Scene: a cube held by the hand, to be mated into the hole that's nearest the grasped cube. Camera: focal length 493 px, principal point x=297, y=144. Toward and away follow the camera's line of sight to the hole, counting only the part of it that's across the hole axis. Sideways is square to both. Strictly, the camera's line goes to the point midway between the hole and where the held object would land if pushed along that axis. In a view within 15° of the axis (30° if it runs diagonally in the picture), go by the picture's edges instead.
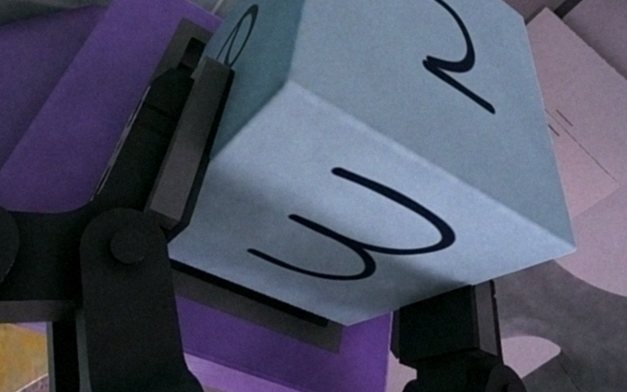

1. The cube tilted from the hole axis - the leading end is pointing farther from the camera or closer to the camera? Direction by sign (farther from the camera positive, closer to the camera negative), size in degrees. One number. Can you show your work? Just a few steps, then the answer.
Leading end at x=271, y=177
50 mm back along its center line: x=382, y=87
If it were straight, that would be at x=374, y=93
The difference has a component of 10.8 px farther from the camera
At about 2.75 px/mm, that's 10.8 / 2.75 = 3.9 mm
Its tail end leans asin(3.9 / 50) = 4° that way, so its leading end points closer to the camera
Answer: -4

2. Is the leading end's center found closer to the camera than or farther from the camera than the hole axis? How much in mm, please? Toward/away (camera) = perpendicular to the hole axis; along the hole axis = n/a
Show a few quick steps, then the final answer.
Leading end at x=271, y=177, hole at x=254, y=172
Gap along the axis ≈ 3.7 mm
Pushed straight in, it lands at x=265, y=181
Its miss has a component of 2.4 px farther from the camera
Scale that way ≈ 2.68 px/mm
Offset = 2.4 / 2.68 = 0.9 mm
Answer: 0.9 mm farther

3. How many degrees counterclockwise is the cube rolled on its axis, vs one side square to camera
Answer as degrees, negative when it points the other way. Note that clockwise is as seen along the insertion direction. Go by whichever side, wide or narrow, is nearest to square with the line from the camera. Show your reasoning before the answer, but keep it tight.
Across its leading end, its midline runs from x=172, y=128 to x=355, y=218
Square to the camera, that would run from x=203, y=93 to x=339, y=261
So it's rolled about 32° counterclockwise
Answer: 32

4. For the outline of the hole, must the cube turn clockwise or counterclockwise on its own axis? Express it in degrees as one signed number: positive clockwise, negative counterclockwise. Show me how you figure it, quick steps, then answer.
Across its leading end, its midline runs from x=172, y=128 to x=355, y=218
Matched to the hole, that would run from x=173, y=126 to x=355, y=220
So it's rolled about 1° counterclockwise
Answer: 1

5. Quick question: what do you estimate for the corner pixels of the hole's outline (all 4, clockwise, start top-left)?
x=191, y=36, x=358, y=129, x=326, y=328, x=94, y=238

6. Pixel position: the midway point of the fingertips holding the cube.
x=333, y=161

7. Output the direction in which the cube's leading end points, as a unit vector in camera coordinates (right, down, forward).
[-0.55, 0.46, 0.70]
